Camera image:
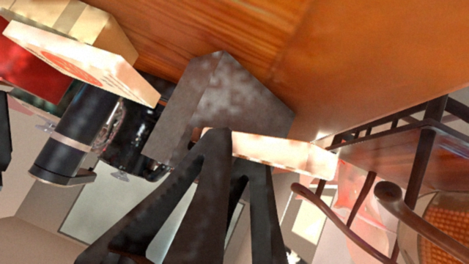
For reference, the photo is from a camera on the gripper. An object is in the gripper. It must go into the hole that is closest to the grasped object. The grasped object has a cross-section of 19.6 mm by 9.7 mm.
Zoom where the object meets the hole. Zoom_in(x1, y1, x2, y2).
zoom_in(140, 40, 340, 240)
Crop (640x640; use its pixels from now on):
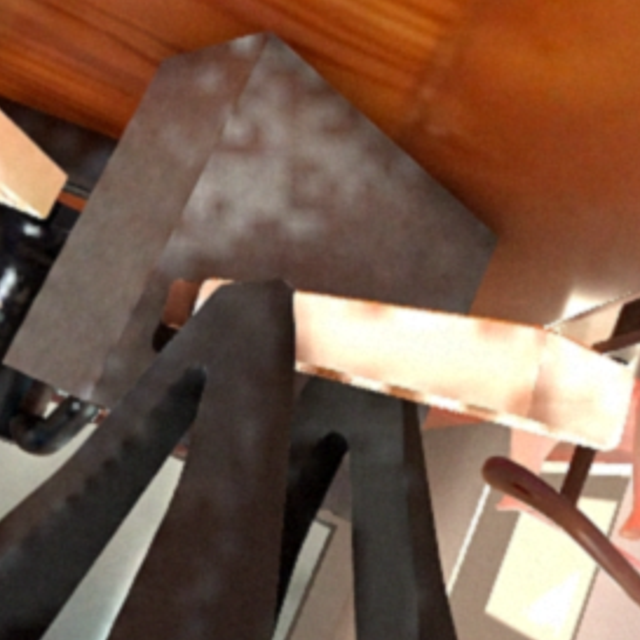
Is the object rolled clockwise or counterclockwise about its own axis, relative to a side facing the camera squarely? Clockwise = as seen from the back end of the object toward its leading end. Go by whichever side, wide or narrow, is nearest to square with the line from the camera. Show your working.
Across its leading end, its midline runs from (199, 341) to (216, 288)
Square to the camera, that would run from (202, 342) to (213, 287)
So it's rolled about 6° clockwise
=> clockwise
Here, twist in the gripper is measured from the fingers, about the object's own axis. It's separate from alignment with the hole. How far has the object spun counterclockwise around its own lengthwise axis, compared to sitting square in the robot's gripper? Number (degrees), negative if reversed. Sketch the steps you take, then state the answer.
Across its leading end, its midline runs from (199, 341) to (216, 288)
Square in the fingers, that would run from (195, 339) to (220, 290)
So it's rolled about 11° counterclockwise
=> 11
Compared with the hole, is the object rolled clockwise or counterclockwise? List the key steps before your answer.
Across its leading end, its midline runs from (199, 341) to (216, 288)
Matched to the hole, that would run from (196, 339) to (219, 289)
So it's rolled about 10° counterclockwise
=> counterclockwise
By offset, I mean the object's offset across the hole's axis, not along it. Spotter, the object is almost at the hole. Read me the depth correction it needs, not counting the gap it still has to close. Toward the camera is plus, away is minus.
-5.5 mm
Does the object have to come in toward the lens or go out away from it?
out
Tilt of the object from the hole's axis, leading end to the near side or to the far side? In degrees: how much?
near side, 1°
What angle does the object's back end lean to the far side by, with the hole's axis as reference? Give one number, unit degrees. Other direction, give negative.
1
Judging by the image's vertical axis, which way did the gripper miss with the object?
Up
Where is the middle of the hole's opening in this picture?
(217, 340)
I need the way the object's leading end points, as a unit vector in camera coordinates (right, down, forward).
[-0.63, -0.09, 0.77]
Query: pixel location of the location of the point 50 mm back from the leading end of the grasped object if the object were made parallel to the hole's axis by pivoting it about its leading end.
(421, 359)
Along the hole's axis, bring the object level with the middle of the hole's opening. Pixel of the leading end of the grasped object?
(196, 312)
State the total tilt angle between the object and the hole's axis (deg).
1°
